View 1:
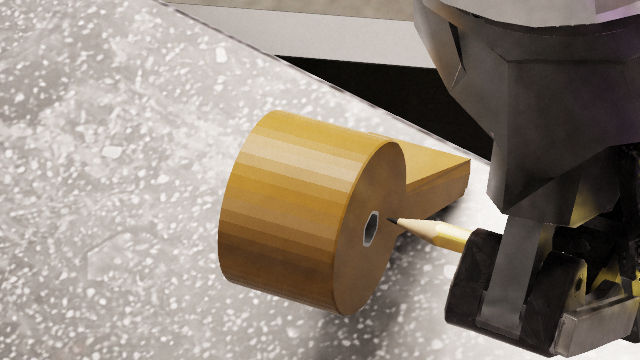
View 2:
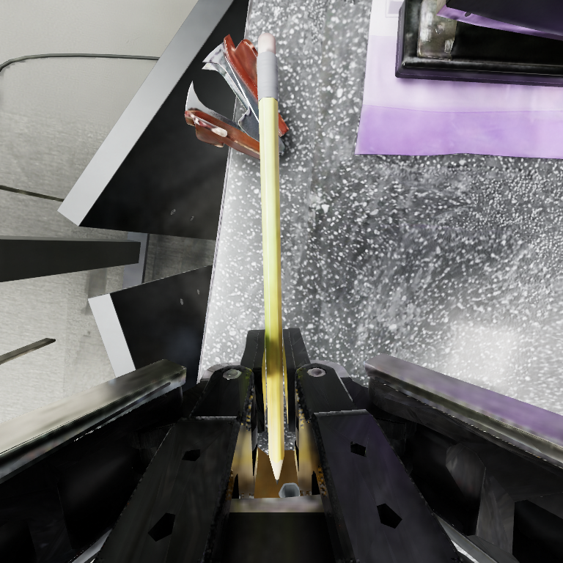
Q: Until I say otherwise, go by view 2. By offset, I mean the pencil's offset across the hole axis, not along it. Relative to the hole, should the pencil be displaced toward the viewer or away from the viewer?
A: Toward the viewer
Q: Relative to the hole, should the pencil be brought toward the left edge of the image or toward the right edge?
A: It should be brought toward the right edge.
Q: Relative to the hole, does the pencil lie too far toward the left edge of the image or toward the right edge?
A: It lies too far toward the left edge.
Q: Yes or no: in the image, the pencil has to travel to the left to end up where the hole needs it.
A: No
